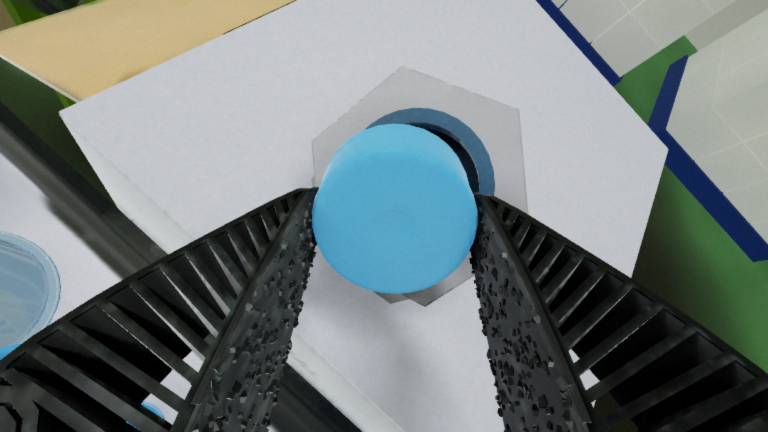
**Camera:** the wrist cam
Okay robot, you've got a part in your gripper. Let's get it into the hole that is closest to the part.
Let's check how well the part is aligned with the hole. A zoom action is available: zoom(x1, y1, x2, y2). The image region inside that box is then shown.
zoom(260, 50, 540, 330)
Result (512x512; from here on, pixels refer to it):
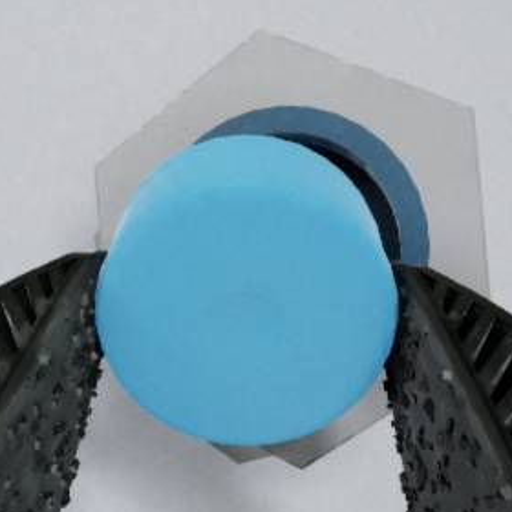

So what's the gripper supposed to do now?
Swing the part's tail end 11° to the left and 24° toward the top of the picture, pivoting on its leading end. Shift the part 3.1 mm toward the top of the picture. Then slide it straight in.

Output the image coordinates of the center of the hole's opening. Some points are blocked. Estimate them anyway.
(280, 250)

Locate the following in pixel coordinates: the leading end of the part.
(246, 268)

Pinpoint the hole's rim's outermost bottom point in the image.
(279, 367)

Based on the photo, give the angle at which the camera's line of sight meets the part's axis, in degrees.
24°

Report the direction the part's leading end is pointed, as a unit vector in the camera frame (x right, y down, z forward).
[0.03, -0.46, 0.89]

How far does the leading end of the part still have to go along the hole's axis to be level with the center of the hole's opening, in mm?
Hard to tell from nearly end-on: about 19 to 30 mm. A side view would settle it.

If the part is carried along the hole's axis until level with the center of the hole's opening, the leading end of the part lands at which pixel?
(279, 269)

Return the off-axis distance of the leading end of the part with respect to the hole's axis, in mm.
3.1 mm
